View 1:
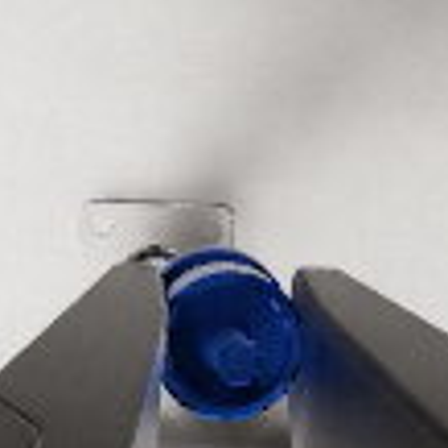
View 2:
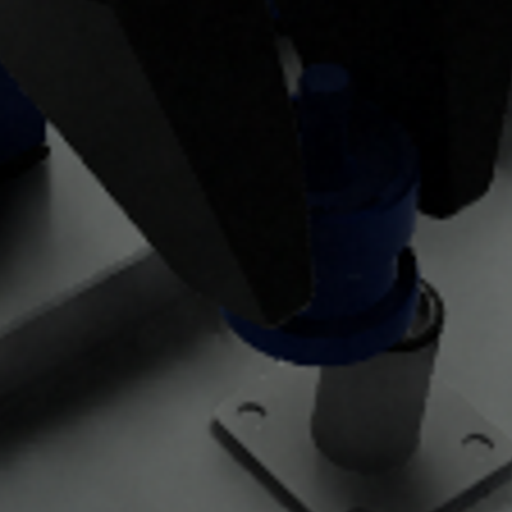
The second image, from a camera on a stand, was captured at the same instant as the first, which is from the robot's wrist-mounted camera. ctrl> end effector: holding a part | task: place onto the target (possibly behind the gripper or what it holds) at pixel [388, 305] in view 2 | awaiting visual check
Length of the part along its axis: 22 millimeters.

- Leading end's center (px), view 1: (212, 317)
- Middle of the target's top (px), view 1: (157, 292)
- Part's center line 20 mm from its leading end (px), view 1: (236, 359)
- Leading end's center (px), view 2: (316, 297)
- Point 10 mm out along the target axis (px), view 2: (405, 214)
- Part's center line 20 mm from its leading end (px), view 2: (325, 99)
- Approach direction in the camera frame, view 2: [0.04, 0.73, 0.68]
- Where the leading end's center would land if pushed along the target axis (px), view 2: (312, 320)
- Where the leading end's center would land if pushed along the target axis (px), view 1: (211, 315)

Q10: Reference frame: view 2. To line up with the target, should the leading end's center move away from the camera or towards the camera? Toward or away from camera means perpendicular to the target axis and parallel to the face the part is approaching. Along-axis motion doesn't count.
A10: Away

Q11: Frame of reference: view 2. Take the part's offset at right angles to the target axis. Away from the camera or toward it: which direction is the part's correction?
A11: Away from the camera.

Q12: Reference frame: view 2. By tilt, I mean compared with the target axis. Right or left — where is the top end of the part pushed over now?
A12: It is pushed over to the left.

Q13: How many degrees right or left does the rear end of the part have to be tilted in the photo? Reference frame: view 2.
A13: 5° right.
